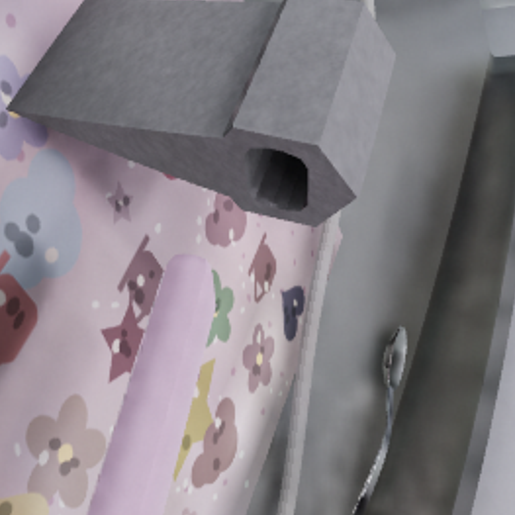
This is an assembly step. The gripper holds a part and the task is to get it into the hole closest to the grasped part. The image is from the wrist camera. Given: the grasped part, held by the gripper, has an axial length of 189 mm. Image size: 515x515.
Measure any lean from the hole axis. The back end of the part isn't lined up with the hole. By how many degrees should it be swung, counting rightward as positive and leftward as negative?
-5°
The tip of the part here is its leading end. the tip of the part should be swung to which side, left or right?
right
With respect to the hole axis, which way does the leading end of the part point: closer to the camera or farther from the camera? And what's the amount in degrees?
9 degrees farther
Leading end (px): (194, 273)
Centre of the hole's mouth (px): (276, 180)
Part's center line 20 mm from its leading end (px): (165, 373)
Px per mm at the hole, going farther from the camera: 3.0
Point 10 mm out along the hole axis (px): (260, 224)
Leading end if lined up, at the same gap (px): (236, 288)
